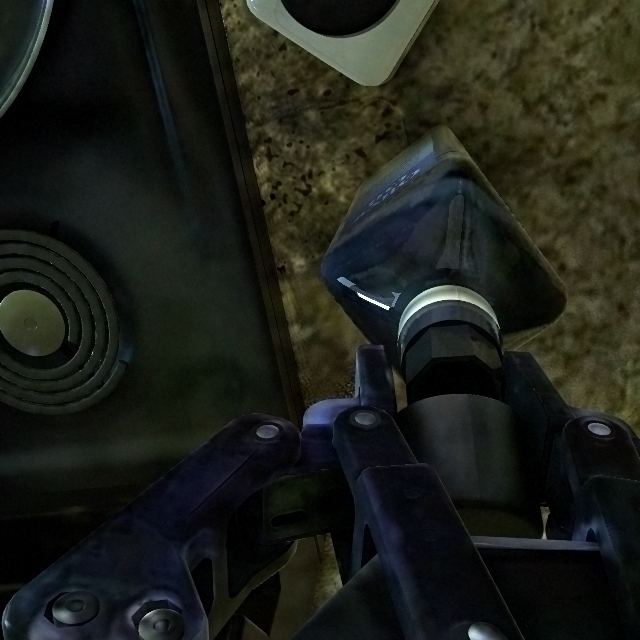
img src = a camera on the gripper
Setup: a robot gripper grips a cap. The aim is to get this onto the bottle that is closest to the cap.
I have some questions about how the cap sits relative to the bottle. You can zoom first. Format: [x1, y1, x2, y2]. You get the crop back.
[330, 290, 610, 570]
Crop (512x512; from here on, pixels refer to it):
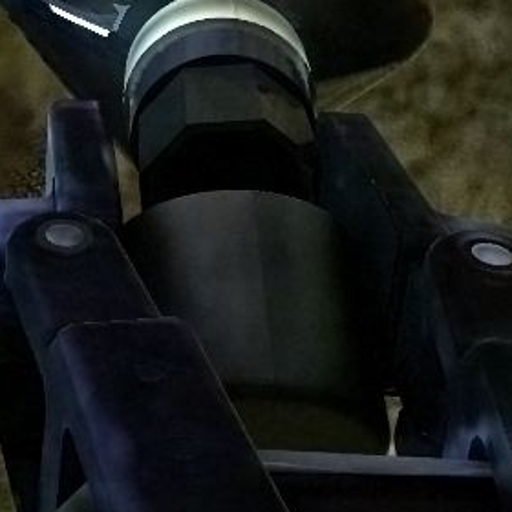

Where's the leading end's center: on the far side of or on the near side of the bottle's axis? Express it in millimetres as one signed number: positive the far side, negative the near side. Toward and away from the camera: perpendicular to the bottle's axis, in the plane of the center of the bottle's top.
0

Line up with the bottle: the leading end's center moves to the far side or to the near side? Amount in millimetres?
0 mm

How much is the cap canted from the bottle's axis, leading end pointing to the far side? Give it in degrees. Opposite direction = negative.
-27

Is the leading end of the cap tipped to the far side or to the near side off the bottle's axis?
Near side

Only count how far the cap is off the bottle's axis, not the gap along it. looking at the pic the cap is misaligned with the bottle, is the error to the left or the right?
to the left

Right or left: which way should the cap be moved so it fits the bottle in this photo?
right

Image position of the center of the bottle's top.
(231, 203)

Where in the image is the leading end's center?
(226, 264)

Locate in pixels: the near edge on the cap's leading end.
(214, 189)

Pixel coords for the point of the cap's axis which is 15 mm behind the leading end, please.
(237, 371)

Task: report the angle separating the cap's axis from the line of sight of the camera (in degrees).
57

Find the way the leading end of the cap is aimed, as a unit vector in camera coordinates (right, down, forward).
[0.05, -0.73, 0.68]

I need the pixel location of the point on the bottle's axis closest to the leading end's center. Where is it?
(239, 260)

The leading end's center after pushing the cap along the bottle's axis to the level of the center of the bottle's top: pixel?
(219, 207)
